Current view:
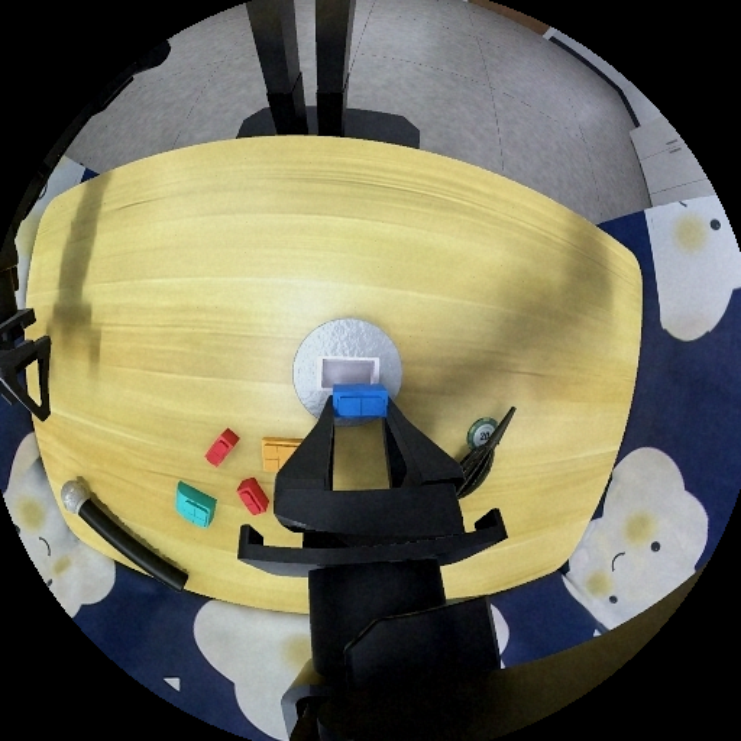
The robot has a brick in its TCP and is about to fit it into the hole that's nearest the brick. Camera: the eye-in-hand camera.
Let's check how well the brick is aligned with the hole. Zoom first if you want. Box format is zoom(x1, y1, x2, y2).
zoom(270, 280, 420, 430)
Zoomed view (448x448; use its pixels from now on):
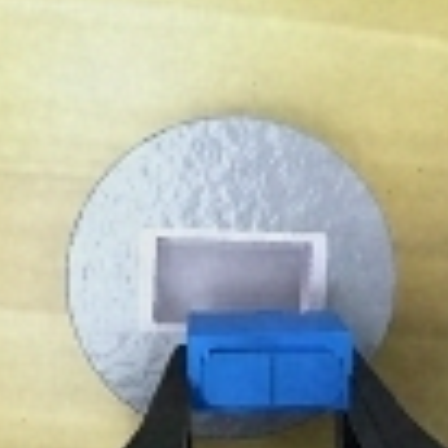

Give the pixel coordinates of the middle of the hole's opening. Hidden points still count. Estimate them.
(232, 283)

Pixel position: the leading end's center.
(263, 347)

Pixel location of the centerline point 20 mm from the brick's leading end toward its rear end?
(271, 374)

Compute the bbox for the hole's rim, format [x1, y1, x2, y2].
[153, 237, 312, 328]

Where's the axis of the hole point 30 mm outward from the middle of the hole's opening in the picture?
(238, 307)

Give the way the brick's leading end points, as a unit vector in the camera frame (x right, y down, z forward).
[-0.12, -0.17, 0.98]

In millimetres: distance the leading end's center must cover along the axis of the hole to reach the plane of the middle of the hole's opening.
Hard to tell from nearly end-on: about 12 to 32 mm. A look from the side would settle it.

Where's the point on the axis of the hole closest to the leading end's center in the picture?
(236, 299)

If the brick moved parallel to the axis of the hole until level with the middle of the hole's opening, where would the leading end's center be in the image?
(256, 325)

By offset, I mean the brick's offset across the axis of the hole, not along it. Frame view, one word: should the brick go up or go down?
up

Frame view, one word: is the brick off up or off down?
down

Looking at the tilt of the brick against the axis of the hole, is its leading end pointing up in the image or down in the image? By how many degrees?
Up, 1°

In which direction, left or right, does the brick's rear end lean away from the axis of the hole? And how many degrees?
0°
